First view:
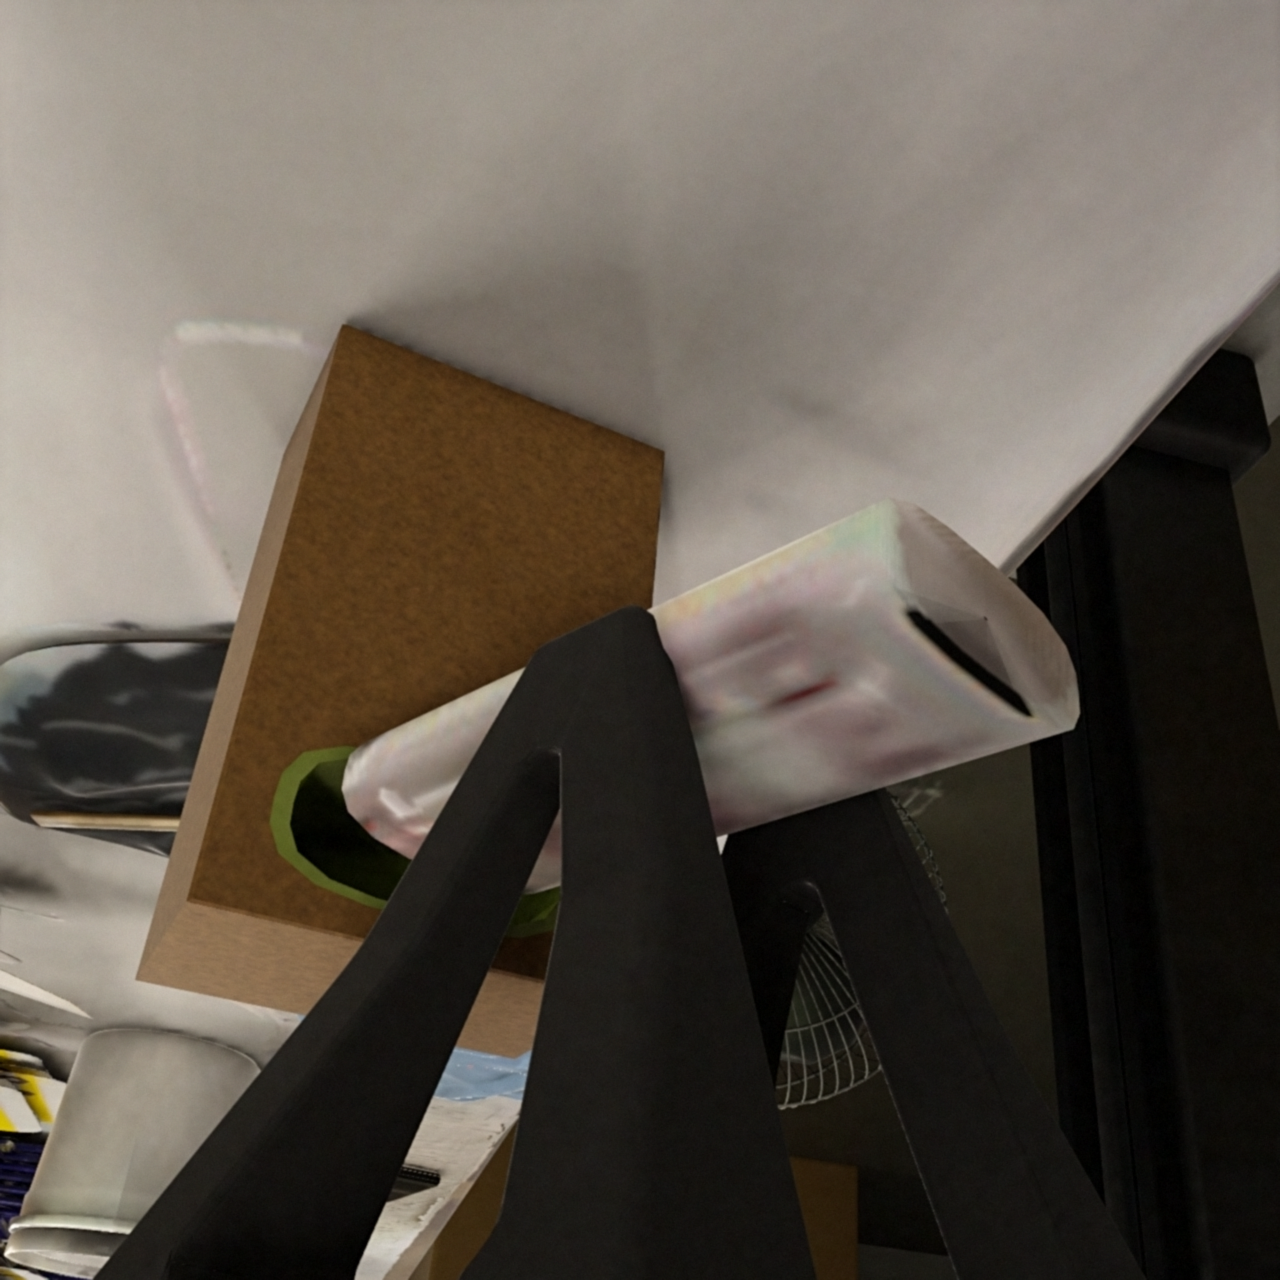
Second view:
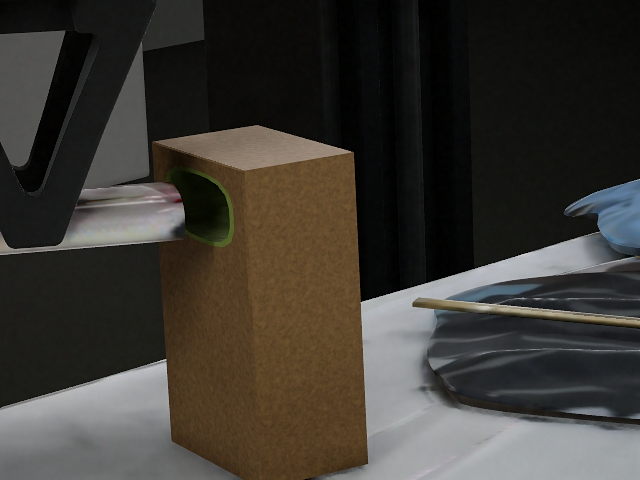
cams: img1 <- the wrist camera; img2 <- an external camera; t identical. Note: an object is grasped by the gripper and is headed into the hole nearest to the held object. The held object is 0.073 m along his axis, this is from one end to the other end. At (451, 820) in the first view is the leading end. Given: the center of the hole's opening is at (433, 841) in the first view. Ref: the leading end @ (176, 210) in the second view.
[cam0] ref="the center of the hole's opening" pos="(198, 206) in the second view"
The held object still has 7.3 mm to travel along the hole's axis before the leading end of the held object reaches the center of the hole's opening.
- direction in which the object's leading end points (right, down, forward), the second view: [0.98, -0.08, 0.20]
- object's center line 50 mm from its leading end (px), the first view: (776, 697)
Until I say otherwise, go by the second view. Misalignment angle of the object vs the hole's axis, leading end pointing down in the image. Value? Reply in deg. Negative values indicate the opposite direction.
5
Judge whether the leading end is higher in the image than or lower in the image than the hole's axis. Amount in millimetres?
0.0 mm
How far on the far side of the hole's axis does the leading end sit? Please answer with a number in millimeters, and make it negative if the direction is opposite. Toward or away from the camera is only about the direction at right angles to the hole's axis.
-0.4
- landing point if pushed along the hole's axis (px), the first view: (430, 841)
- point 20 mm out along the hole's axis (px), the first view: (494, 781)
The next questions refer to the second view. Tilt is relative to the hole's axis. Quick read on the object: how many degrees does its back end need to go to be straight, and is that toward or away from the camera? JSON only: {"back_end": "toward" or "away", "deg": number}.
{"back_end": "toward", "deg": 18}
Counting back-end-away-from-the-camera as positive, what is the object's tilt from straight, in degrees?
18 degrees
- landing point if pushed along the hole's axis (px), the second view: (199, 206)
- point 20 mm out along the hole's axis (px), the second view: (134, 217)
